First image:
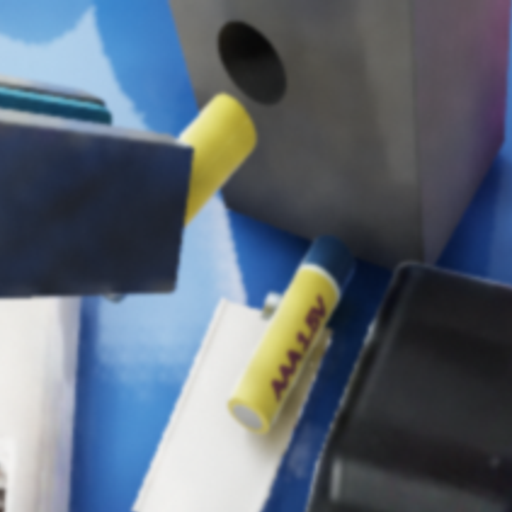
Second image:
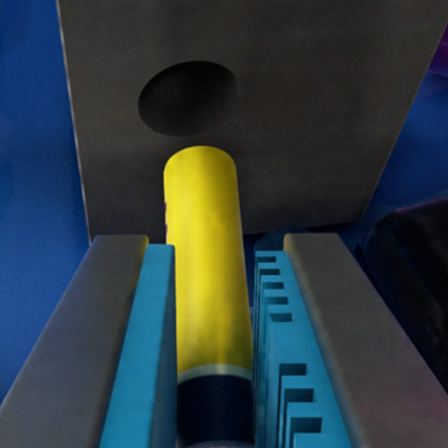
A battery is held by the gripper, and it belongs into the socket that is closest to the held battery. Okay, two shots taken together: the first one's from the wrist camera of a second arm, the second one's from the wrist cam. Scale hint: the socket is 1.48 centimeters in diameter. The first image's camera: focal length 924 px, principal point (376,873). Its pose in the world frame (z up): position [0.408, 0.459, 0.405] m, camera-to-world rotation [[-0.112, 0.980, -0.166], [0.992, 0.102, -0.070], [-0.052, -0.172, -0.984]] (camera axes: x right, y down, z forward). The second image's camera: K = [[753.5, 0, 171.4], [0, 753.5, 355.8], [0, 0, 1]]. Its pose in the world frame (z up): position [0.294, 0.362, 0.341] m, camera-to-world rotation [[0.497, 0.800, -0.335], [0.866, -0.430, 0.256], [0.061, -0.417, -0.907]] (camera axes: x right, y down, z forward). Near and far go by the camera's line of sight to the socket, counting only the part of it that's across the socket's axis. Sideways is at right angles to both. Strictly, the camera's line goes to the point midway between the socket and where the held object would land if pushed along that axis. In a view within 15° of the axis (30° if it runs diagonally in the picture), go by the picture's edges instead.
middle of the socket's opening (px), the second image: (189,101)
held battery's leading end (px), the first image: (235,122)
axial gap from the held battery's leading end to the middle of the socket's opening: 8.9 mm
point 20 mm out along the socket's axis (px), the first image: (201,145)
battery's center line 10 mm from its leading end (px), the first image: (205,157)
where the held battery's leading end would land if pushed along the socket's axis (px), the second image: (189,120)
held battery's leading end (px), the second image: (199,169)
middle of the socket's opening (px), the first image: (252,64)

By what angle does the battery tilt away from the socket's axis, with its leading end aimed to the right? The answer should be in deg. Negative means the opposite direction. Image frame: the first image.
+7

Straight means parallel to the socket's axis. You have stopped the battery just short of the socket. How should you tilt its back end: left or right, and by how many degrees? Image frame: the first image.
Right, 7°
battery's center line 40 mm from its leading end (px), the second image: (217,430)
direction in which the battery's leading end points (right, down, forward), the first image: [0.57, -0.81, 0.16]
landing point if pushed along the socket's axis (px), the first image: (257,86)

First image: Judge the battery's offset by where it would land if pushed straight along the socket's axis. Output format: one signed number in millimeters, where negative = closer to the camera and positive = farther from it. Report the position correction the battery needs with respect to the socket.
-3.1
